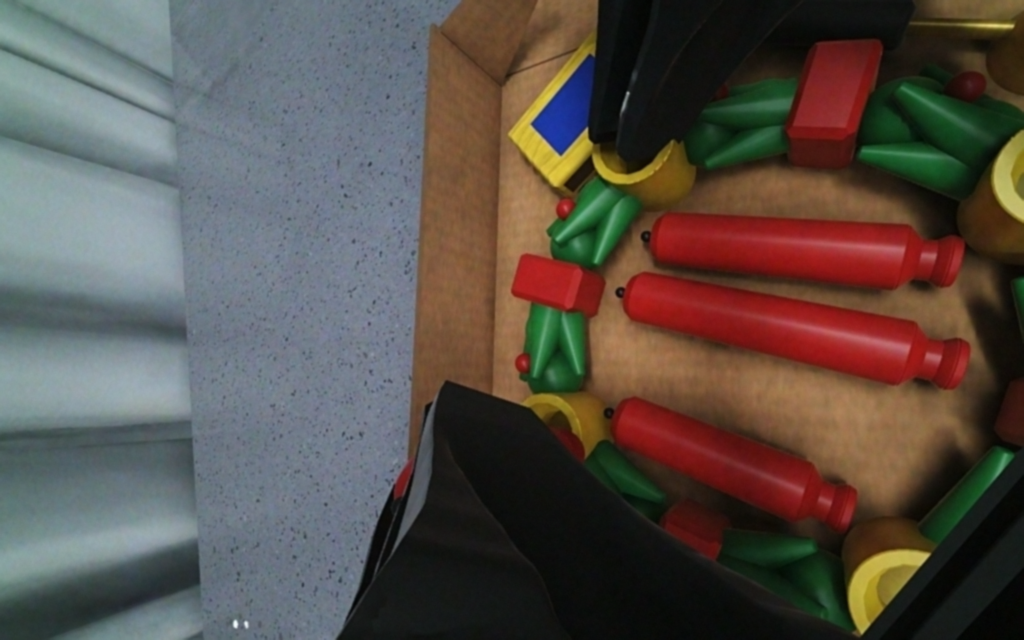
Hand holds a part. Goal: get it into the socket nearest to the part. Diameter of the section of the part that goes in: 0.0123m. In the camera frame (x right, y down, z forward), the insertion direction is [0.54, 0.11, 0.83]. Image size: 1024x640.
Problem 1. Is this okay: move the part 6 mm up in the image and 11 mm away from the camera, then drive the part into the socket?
No. Tilt the part's rear end 3° towards the camera, pivoting on its leading end. Then make that move, and guide it straight in.
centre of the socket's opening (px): [543, 434]
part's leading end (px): [566, 451]
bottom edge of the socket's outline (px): [551, 467]
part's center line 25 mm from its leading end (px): [511, 470]
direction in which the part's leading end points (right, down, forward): [0.58, 0.07, 0.81]
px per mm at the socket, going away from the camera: 3.0
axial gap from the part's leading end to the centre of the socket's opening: 9 mm
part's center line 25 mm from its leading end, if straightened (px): [515, 466]
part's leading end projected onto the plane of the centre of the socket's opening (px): [581, 447]
